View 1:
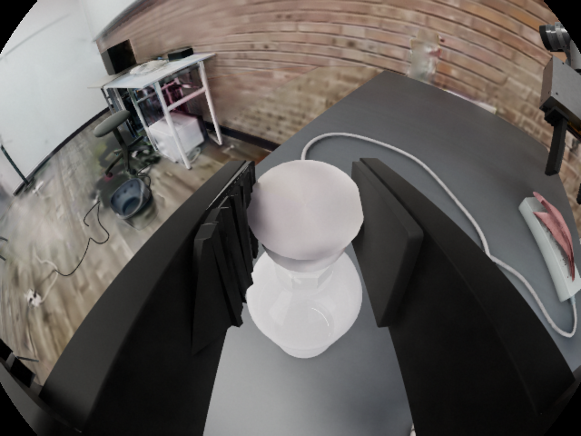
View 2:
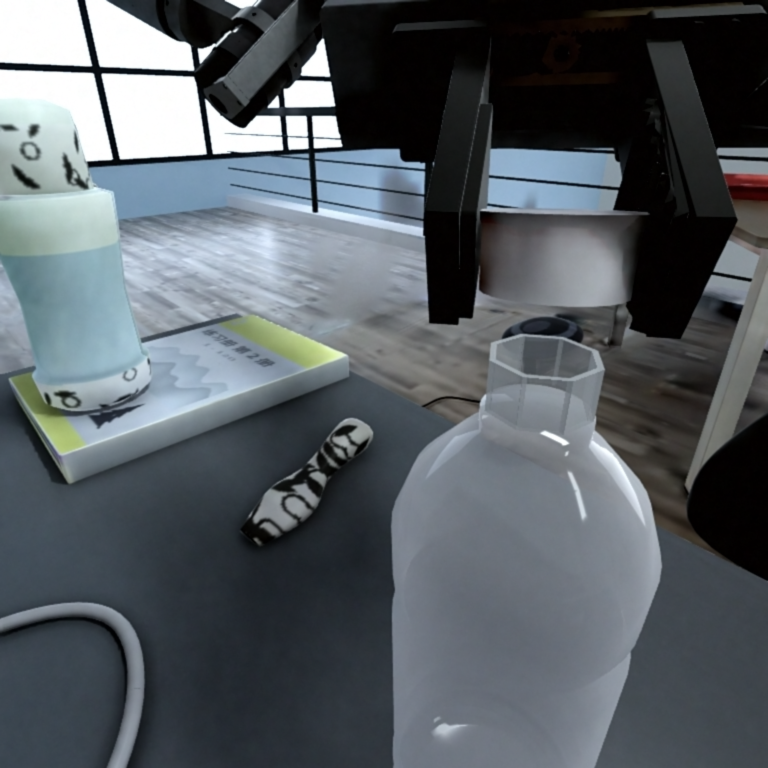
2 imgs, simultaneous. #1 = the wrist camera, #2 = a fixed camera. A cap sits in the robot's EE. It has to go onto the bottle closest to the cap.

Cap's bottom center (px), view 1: [304, 229]
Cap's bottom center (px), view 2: [552, 291]
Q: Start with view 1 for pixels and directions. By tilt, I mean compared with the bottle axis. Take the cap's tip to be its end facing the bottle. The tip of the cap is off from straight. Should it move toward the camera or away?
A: toward
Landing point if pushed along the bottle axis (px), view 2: [542, 355]
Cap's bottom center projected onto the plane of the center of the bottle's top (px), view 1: [304, 250]
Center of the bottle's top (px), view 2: [544, 355]
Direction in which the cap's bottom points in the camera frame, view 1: [0.05, 0.50, 0.87]
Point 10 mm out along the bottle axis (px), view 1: [303, 236]
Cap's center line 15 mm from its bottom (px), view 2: [561, 219]
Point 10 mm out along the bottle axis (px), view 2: [550, 314]
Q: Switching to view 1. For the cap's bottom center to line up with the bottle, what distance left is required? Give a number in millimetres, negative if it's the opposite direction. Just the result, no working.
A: 0
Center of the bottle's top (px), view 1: [304, 249]
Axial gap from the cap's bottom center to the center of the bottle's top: 15 mm
